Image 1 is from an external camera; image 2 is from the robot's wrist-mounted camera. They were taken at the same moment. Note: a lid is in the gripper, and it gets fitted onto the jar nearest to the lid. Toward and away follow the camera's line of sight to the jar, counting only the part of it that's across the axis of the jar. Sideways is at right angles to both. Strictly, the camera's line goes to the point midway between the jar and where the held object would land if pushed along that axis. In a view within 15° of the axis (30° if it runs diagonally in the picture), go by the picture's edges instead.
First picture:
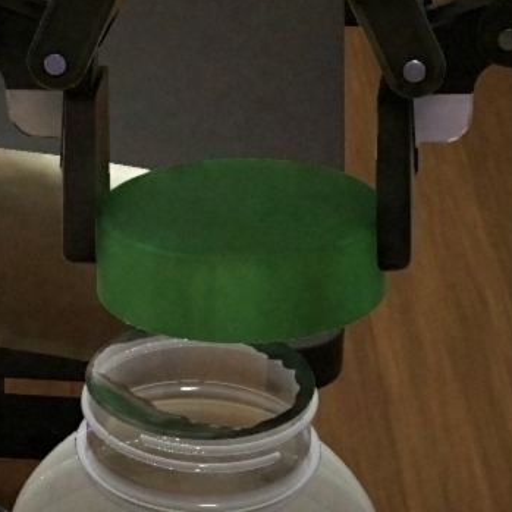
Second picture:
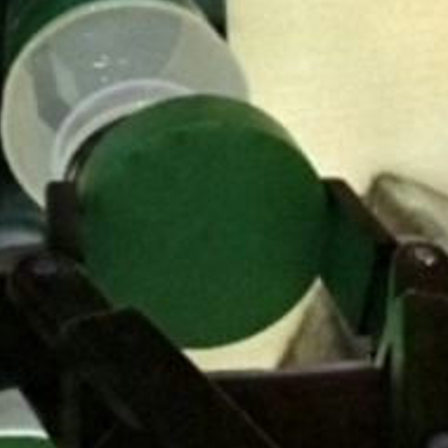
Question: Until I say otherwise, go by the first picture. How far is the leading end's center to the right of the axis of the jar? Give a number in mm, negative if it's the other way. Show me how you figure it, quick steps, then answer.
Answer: Leading end at [241, 286], jar at [199, 375]
Gap along the axis ≈ 18.8 mm
Pushed straight on, it lands at [238, 363]
Its miss has a component of 38.5 px to the right
Scale that way ≈ 4.74 px/mm
Offset = 38.5 / 4.74 = 8.1 mm
Answer: 8.1

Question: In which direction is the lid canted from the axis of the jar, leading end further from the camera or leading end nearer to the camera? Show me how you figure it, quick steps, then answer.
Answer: If it were straight, the lid would be seen about 61° from end-on
It's seen about 68° from end-on
Its tail end leans 68 - 61 = 7° further from the camera, so its leading end points nearer to the camera
Answer: Nearer

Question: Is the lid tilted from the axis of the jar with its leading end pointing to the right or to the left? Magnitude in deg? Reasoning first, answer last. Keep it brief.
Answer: Leading end at [241, 286]
10 mm back along its center line: [240, 241]
If it were straight, that would be at [243, 244]
The difference has a component of 2.4 px to the left
At about 4.84 px/mm, that's 2.4 / 4.84 = 0.5 mm
Its tail end leans asin(0.5 / 10) = 3° that way, so its leading end points to the right
Answer: Right, 3°

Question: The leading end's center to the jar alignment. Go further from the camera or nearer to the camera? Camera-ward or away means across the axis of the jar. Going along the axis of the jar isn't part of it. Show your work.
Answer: The first picture: leading end at [241, 286], jar at [199, 375]
The second picture: leading end at [194, 210], jar at [150, 192]
Let g be the gap along the axis, d the offset away from the first picture's camera, and s the offset to the right in the first picture
s ≈ 8.1 mm
In the first picture it looks 18.9 mm out along the axis: 0.86 g + 0.52 d = 18.9
In the second picture it looks 7.6 mm out along the axis: 0.55 g - 0.81 d + 0.19 s = 7.6
Solving: g = 18.8 mm, d = 5.3 mm
Answer: Nearer
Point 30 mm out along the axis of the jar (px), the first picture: [203, 249]
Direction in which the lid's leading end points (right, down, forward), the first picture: [0.04, 0.94, 0.34]
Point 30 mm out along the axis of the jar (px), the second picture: [171, 259]
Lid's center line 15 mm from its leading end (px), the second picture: [205, 240]
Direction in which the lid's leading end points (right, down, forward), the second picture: [0.00, -0.42, 0.91]
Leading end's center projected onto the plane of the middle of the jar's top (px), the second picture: [179, 172]
